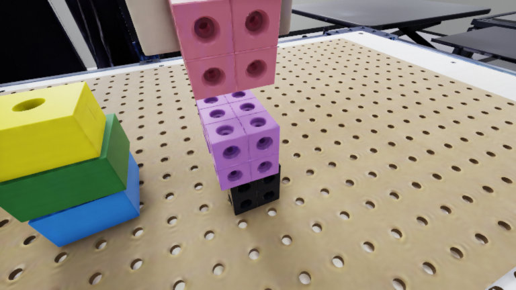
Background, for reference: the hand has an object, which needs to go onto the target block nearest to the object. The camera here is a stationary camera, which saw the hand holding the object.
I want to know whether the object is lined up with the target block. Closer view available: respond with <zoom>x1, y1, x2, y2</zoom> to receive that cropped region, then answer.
<zoom>110, 0, 320, 210</zoom>
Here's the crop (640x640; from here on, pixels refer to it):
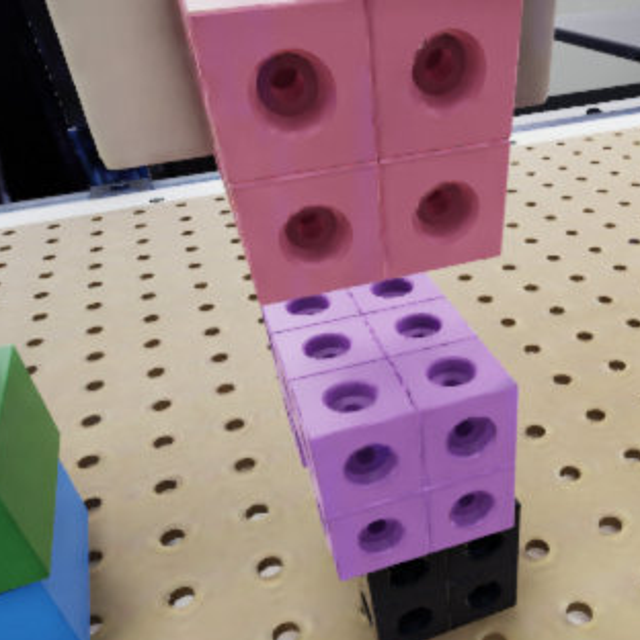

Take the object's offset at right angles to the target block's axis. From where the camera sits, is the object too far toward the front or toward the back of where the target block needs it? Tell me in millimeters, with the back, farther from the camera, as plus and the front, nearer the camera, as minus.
+2.1 mm

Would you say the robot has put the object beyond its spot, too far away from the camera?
Yes

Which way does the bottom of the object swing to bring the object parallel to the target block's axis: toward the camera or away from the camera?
toward

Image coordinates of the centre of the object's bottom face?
(339, 190)

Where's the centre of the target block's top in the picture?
(373, 335)

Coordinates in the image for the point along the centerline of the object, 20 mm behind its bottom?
(326, 77)

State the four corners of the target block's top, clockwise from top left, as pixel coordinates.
(255, 294), (419, 262), (521, 385), (306, 440)

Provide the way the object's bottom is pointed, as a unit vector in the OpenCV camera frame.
[-0.02, 0.65, 0.76]

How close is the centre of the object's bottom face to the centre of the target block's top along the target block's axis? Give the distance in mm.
30.5 mm

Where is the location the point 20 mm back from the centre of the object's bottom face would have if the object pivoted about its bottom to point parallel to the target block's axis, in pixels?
(322, 70)
